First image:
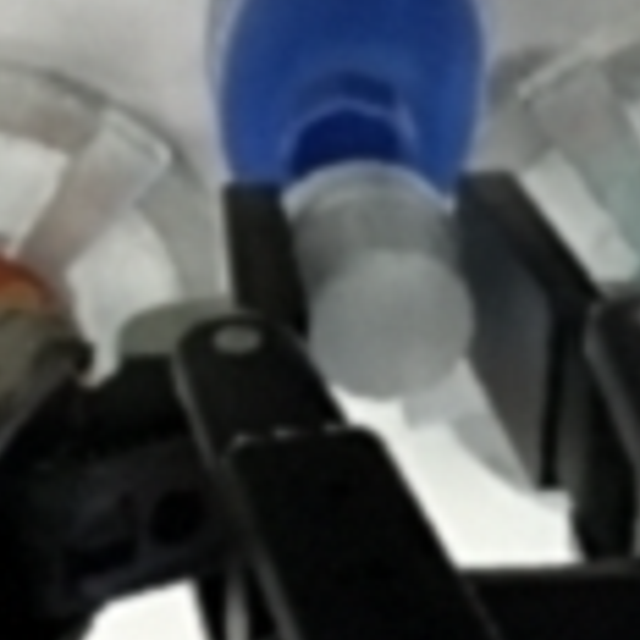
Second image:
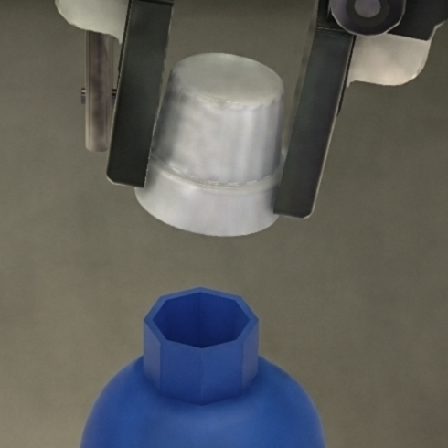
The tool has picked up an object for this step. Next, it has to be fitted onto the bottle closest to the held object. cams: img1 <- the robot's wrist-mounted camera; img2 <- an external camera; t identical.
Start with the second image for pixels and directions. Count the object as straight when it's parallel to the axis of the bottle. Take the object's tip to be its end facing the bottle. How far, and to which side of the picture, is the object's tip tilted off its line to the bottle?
9° to the left
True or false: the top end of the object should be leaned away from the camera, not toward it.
False
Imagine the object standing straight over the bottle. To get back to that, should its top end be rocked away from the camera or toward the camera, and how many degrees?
Toward the camera, 4 degrees.
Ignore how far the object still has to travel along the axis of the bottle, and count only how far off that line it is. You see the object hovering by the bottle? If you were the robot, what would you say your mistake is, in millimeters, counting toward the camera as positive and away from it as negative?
+1.9 mm
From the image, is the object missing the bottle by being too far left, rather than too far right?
No
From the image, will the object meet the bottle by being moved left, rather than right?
Yes
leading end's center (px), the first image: [357, 251]
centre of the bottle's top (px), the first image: [347, 161]
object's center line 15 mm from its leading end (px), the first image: [377, 298]
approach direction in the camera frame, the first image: [0.14, -0.41, 0.90]
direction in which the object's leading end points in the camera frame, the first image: [-0.01, -0.32, 0.95]
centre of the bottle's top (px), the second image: [200, 319]
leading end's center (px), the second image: [207, 201]
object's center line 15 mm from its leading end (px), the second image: [221, 122]
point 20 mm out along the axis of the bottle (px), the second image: [200, 221]
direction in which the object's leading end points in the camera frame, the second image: [-0.15, 0.87, 0.48]
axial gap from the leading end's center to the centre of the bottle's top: 25.3 mm
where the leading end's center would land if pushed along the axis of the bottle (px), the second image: [206, 325]
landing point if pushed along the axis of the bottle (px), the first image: [356, 172]
